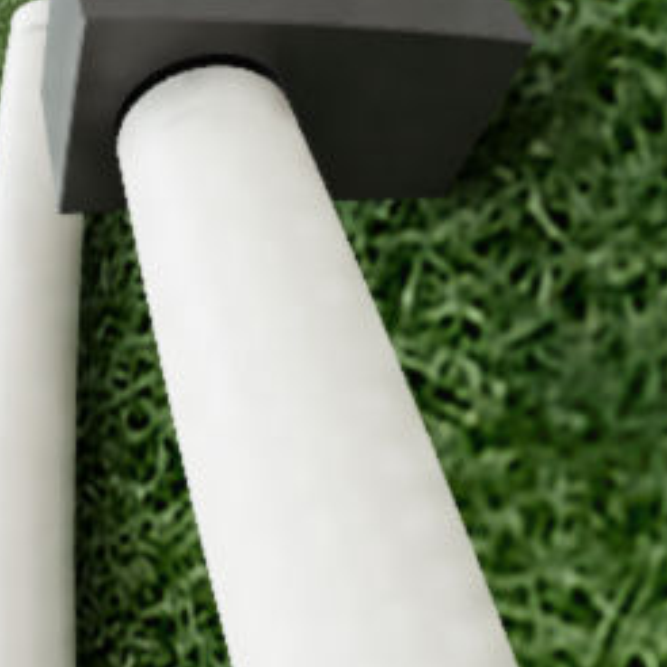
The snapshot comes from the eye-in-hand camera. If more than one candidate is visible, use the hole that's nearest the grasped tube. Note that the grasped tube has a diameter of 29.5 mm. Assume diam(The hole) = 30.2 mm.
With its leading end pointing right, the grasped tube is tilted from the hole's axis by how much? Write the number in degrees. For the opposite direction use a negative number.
0
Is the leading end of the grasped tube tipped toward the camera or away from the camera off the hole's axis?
Away
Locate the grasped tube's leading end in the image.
[206, 138]
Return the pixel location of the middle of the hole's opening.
[202, 122]
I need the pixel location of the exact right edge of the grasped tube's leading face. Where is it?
[291, 111]
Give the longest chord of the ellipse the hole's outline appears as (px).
179 px
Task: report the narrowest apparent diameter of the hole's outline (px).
121 px
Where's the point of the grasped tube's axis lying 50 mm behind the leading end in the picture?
[284, 387]
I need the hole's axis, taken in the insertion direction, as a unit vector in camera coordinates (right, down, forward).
[-0.27, -0.82, 0.50]
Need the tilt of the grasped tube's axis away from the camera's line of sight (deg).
42 deg
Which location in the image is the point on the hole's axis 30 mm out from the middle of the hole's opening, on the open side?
[246, 263]
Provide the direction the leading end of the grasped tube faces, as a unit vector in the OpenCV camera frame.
[-0.25, -0.77, 0.59]
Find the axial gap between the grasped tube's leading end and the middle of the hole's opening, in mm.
4 mm
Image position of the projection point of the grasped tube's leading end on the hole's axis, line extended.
[207, 139]
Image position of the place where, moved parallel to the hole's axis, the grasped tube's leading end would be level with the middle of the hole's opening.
[200, 120]
